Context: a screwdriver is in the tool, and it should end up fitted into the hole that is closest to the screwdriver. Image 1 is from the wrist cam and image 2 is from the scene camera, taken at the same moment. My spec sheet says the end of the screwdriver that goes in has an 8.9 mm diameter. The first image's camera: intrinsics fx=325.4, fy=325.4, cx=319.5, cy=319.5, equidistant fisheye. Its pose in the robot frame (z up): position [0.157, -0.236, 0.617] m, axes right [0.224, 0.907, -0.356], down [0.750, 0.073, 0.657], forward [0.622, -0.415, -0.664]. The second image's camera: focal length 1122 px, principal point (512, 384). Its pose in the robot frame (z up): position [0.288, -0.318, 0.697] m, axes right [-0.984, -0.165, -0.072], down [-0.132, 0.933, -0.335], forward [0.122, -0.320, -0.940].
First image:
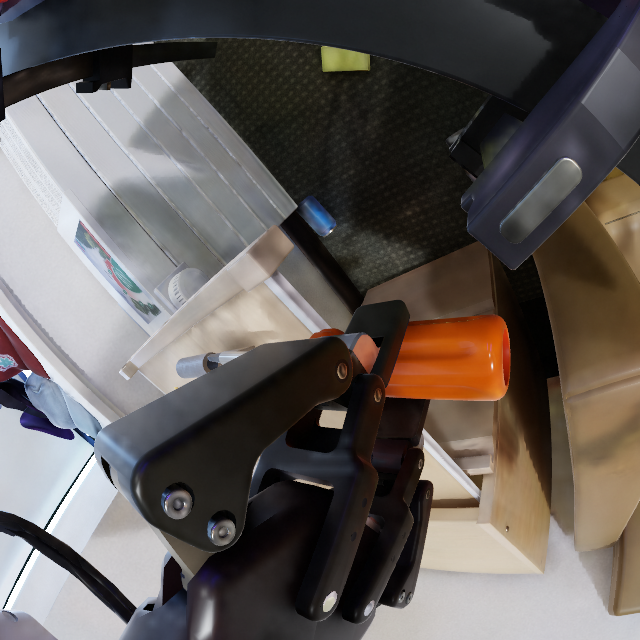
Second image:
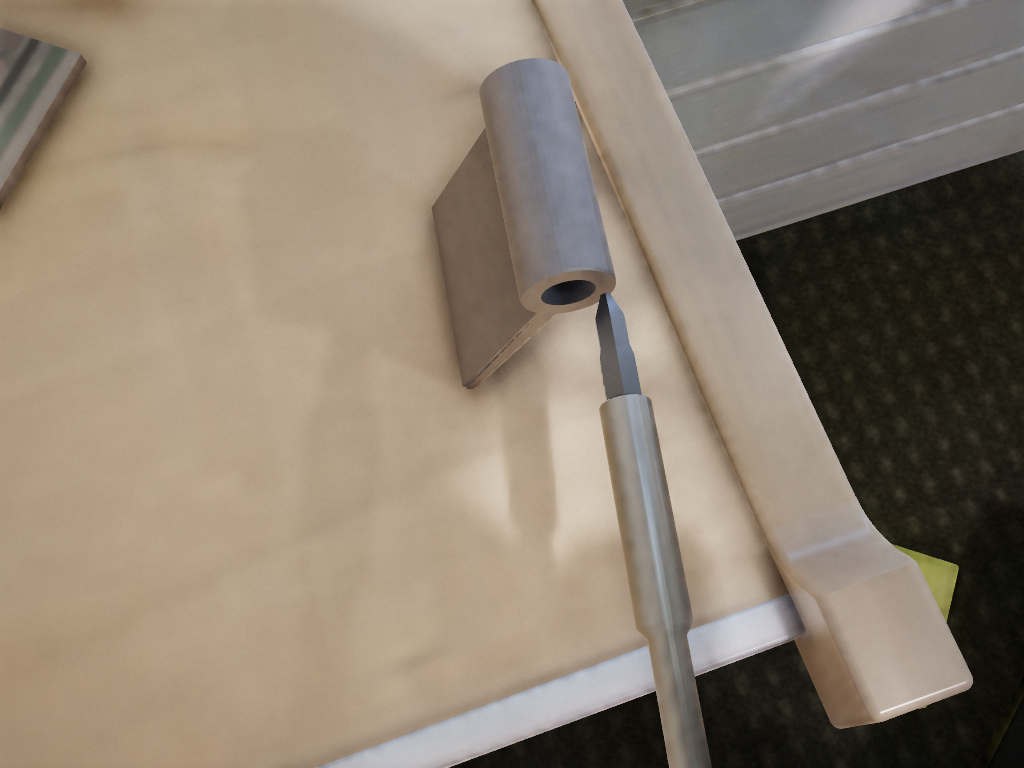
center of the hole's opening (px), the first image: (212, 364)
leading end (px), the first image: (208, 357)
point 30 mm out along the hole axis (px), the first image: (236, 360)
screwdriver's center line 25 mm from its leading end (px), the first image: (227, 358)
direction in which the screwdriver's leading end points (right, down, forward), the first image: [-0.76, 0.07, 0.64]
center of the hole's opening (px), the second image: (568, 292)
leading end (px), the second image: (605, 295)
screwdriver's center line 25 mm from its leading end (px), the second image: (628, 424)
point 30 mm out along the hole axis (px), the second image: (602, 453)
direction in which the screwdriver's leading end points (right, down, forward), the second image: [-0.12, -0.89, 0.44]
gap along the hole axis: 1.8 mm
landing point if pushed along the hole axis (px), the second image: (603, 286)
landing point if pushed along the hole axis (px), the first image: (207, 357)
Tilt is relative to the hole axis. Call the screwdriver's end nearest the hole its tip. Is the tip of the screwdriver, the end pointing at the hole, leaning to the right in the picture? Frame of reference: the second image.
Yes
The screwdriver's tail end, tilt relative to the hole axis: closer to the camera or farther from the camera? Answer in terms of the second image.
closer
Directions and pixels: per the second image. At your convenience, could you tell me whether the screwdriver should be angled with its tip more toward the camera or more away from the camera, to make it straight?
Toward
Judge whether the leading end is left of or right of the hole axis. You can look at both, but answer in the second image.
right
